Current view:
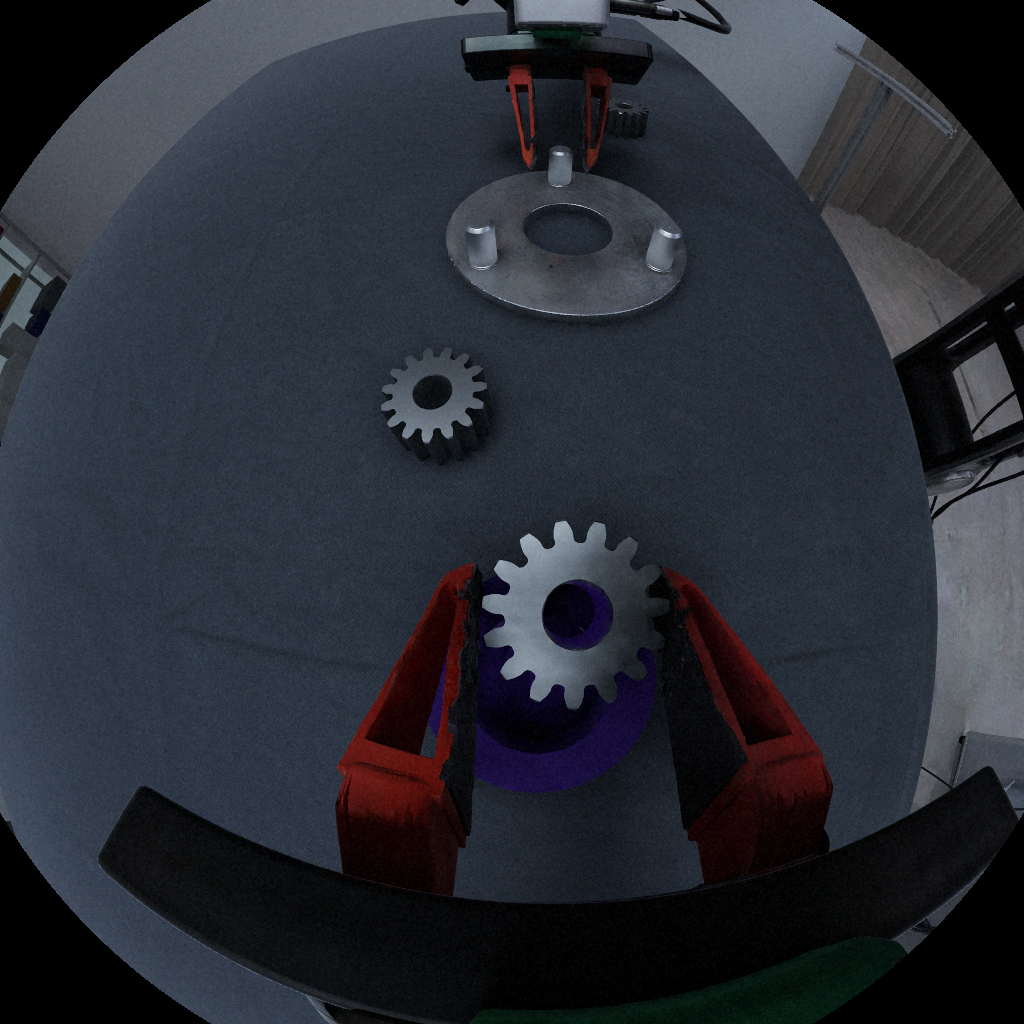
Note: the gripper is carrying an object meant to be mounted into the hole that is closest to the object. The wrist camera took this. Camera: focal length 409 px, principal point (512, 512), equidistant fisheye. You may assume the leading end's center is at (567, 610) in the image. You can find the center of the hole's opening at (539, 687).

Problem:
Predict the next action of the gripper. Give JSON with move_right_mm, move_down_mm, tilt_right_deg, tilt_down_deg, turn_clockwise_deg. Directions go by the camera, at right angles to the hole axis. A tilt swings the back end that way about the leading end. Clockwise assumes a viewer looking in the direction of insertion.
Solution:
{"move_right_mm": -7.7, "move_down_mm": 23.0, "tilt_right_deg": 1, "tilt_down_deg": -1, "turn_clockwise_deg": 0}
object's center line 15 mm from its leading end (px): (572, 613)
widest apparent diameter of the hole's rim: 145 px
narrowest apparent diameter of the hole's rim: 137 px
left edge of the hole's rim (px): (465, 686)
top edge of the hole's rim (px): (539, 615)
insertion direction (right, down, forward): [0.04, 0.21, 0.98]
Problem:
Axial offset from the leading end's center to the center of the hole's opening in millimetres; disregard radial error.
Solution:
Unclear when looking along the axis: about 1 to 14 mm. A look from the side would settle it.
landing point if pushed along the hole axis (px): (565, 610)
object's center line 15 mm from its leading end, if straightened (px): (573, 612)
